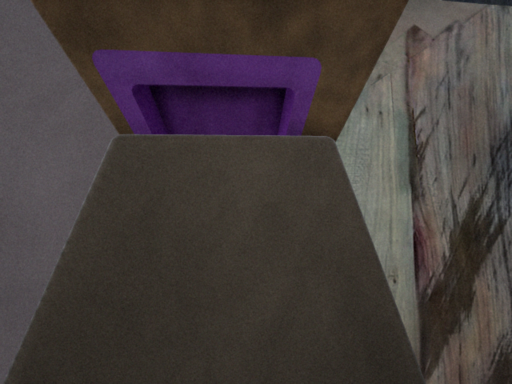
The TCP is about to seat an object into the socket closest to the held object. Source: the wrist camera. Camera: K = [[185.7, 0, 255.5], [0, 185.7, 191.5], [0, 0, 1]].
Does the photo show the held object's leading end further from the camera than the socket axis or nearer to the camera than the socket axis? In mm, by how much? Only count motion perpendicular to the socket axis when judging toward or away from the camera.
Nearer, 4.5 mm
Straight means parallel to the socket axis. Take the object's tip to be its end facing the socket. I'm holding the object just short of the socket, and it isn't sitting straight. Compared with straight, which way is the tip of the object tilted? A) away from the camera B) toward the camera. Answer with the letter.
B
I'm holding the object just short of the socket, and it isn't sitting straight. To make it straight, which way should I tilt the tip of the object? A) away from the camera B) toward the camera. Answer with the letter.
A
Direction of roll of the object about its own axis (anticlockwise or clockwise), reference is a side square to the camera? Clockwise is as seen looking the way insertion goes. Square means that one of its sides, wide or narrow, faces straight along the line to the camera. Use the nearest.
Anticlockwise
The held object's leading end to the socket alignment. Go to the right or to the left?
Left
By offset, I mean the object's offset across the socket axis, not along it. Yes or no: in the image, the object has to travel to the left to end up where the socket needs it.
Yes
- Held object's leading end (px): (233, 200)
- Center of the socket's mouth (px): (224, 164)
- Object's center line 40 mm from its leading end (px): (234, 330)
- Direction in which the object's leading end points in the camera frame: [-0.06, -0.87, 0.49]
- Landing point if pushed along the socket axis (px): (233, 157)
